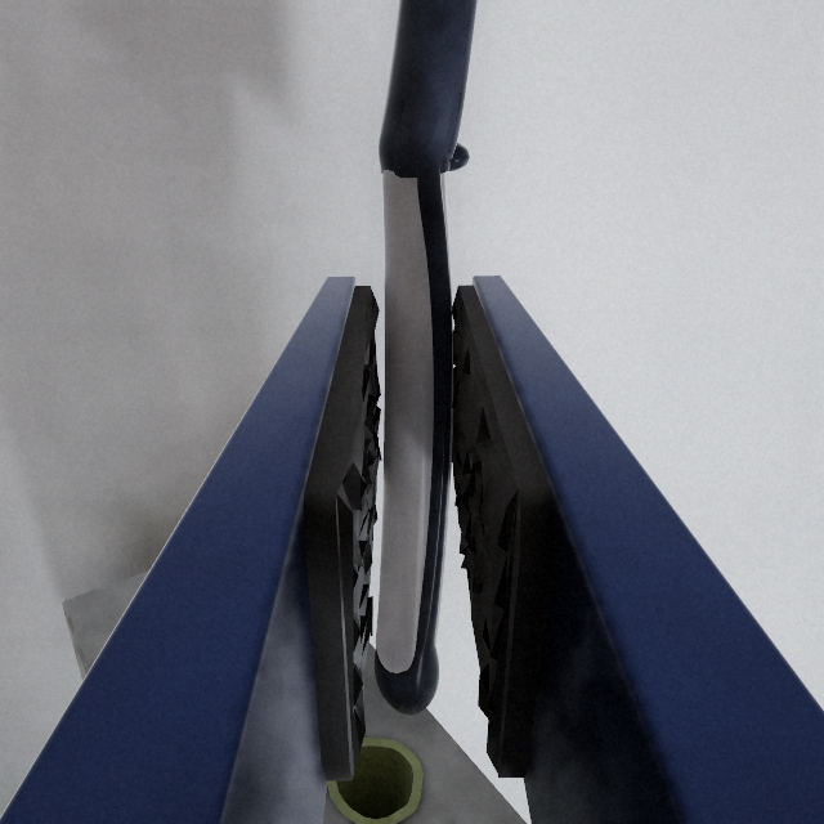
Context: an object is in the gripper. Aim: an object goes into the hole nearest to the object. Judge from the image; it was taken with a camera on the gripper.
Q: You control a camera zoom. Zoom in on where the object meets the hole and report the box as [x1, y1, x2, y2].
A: [90, 354, 560, 824]
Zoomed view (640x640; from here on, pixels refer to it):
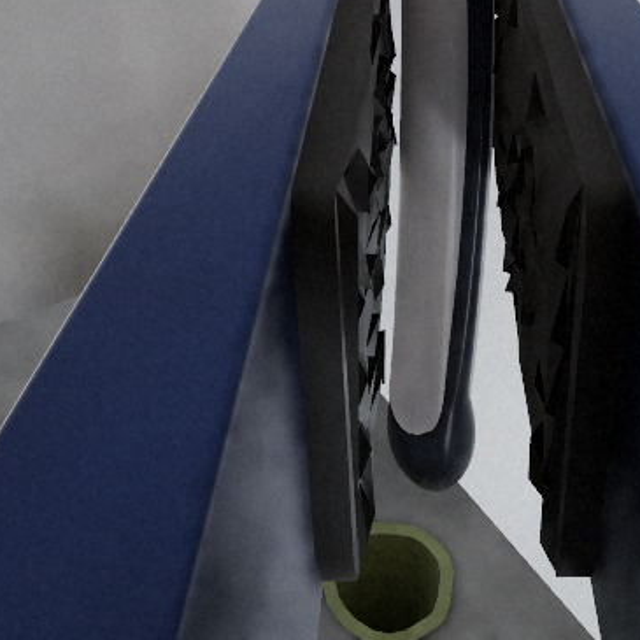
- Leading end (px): (430, 464)
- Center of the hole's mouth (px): (387, 579)
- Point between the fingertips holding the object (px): (441, 29)
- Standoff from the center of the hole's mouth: 9.7 mm
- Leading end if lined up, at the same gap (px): (387, 520)
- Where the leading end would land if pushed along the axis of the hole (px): (429, 521)
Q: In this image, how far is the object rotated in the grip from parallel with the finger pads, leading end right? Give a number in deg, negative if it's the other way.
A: -1
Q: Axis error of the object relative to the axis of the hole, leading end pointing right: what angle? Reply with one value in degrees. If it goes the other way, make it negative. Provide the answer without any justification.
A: 0
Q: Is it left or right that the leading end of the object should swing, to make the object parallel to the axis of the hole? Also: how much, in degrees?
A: 0 deg
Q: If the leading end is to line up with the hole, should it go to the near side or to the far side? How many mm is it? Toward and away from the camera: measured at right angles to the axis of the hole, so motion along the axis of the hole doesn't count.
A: 7.7 mm to the near side
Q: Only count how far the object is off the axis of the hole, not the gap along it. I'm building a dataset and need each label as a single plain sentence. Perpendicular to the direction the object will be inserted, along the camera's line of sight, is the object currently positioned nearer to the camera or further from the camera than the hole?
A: It is positioned further from the camera.
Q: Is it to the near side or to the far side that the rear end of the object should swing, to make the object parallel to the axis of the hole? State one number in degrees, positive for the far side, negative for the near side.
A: 1
